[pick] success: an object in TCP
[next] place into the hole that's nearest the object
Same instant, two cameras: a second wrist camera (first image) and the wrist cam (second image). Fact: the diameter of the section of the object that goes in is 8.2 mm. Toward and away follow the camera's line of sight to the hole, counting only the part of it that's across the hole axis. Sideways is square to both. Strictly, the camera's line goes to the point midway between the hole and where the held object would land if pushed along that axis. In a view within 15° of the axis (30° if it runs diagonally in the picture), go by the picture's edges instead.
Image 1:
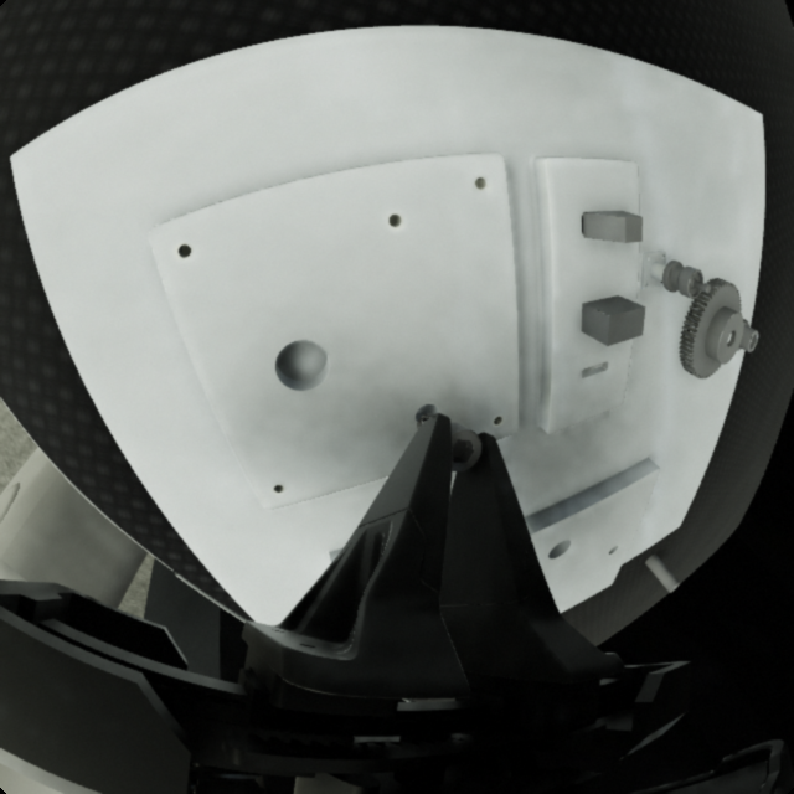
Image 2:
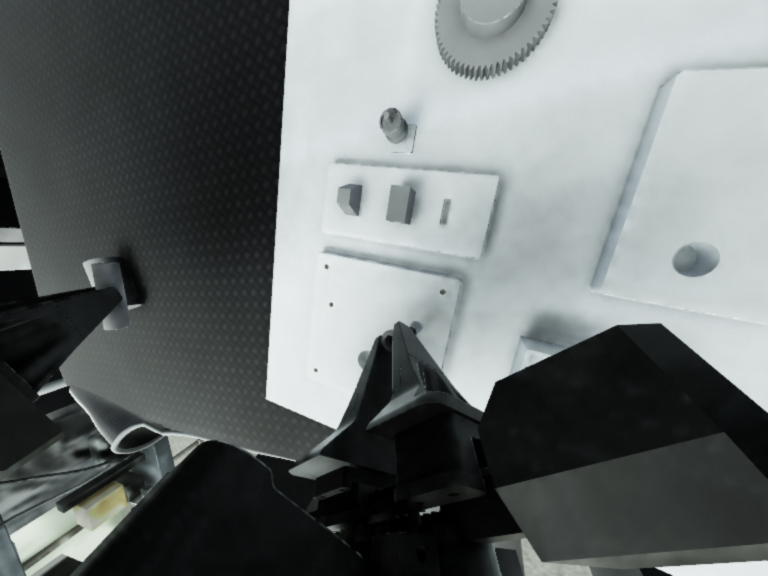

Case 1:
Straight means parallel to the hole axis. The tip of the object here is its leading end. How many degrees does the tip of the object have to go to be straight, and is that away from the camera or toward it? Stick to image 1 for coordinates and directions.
12.9°, toward the camera
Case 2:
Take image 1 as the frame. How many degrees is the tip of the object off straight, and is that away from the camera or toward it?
12.9°, away from the camera
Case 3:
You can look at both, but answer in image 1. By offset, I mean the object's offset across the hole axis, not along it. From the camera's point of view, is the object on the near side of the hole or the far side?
The near side.
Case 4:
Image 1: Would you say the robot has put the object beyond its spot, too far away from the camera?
No
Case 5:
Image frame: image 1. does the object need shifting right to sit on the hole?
yes
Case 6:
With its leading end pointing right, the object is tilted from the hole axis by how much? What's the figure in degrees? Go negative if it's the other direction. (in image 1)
-8.6
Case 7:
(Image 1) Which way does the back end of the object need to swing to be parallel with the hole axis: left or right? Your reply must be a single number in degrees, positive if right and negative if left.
-8.6
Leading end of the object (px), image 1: (427,424)
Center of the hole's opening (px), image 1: (427,415)
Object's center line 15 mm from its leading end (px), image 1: (444,437)
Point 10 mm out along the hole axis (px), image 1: (437,429)
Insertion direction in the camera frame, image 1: [-0.27, -0.47, 0.84]
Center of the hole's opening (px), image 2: (416,327)
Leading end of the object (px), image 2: (411,332)
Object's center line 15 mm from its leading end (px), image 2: (400,336)
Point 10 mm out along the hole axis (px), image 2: (413,331)
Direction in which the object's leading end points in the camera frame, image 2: [0.55, -0.03, 0.84]
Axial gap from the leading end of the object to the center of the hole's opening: 7 mm
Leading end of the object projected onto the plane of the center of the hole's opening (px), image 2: (413,329)
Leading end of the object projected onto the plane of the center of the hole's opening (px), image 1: (421,413)
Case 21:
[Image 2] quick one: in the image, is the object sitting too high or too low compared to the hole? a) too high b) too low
b
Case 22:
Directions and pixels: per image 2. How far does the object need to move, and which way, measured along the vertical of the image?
2 mm toward the top
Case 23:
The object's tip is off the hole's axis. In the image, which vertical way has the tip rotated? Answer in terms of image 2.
Down
